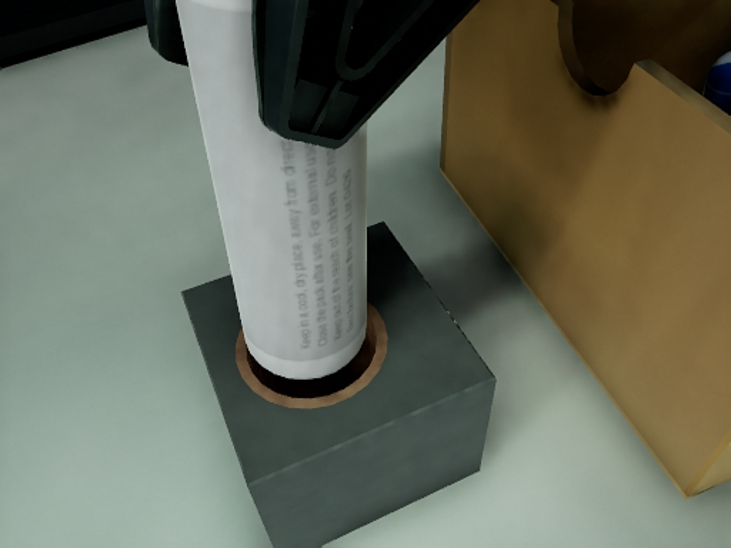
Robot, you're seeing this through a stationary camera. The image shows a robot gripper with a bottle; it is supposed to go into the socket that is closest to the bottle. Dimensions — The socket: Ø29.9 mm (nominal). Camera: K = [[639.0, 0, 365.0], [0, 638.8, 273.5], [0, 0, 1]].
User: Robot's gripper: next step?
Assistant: Swing the bottle's back end 3 degrees left, pivoting on its leading end. Shift the bottle 1 mm towards the camera. Then slide it straight in.
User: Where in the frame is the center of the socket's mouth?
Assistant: (311, 341)
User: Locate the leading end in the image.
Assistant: (306, 334)
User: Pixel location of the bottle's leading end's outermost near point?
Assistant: (315, 381)
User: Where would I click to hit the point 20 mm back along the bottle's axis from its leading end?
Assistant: (300, 272)
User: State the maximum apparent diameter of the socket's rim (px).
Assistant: 132
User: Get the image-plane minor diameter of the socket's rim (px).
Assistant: 105
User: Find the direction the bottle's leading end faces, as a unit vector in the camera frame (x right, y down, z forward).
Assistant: [0.00, 0.71, 0.71]
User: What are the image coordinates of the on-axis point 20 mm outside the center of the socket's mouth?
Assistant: (301, 283)
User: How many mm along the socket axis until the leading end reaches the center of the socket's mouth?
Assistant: 1 mm
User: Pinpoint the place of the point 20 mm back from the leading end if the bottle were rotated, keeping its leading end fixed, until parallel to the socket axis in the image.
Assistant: (295, 276)
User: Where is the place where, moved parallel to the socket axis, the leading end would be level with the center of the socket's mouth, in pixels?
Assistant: (307, 337)
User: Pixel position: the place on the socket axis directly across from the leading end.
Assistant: (310, 338)
